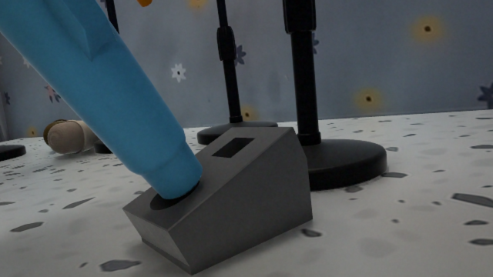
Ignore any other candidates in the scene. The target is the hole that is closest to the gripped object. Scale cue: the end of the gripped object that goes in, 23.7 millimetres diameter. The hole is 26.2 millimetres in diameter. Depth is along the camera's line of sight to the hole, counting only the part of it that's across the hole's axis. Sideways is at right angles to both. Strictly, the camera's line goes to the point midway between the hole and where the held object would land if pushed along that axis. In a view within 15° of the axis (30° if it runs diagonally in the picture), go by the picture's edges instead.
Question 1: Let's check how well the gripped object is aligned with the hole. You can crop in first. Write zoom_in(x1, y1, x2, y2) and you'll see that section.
zoom_in(20, 10, 270, 260)
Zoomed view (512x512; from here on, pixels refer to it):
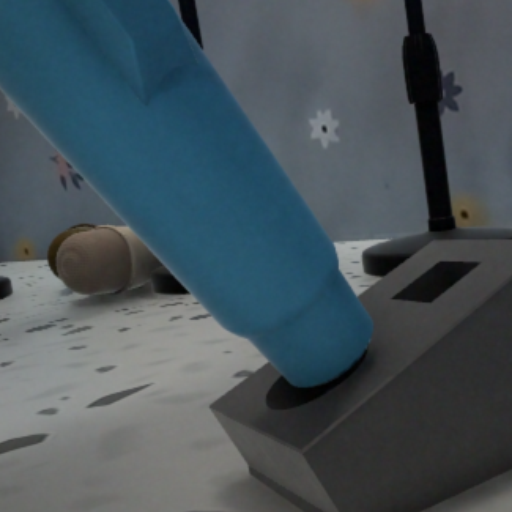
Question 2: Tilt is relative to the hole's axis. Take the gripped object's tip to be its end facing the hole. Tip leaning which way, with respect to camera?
Away from the camera.
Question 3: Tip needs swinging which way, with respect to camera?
Toward the camera.
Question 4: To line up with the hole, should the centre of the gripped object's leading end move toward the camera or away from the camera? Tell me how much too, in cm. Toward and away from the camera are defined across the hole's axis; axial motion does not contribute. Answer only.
away, 0.4 cm
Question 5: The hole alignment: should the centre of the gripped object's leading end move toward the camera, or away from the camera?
away
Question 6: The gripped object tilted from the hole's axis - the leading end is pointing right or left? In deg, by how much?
right, 7.2°
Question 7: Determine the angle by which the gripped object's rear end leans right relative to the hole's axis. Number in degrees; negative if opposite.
-7.2
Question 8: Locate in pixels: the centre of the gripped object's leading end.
[333, 352]
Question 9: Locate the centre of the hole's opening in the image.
[316, 373]
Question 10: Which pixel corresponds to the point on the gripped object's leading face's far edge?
[319, 333]
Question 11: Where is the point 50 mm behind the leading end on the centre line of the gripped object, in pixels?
[192, 176]
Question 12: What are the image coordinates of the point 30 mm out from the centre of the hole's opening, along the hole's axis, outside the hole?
[250, 262]
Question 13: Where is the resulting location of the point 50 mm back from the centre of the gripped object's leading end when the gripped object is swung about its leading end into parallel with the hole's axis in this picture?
[217, 154]
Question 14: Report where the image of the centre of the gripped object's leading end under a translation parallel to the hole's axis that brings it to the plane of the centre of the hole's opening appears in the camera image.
[340, 365]
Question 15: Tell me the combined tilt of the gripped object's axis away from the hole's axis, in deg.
11.3°
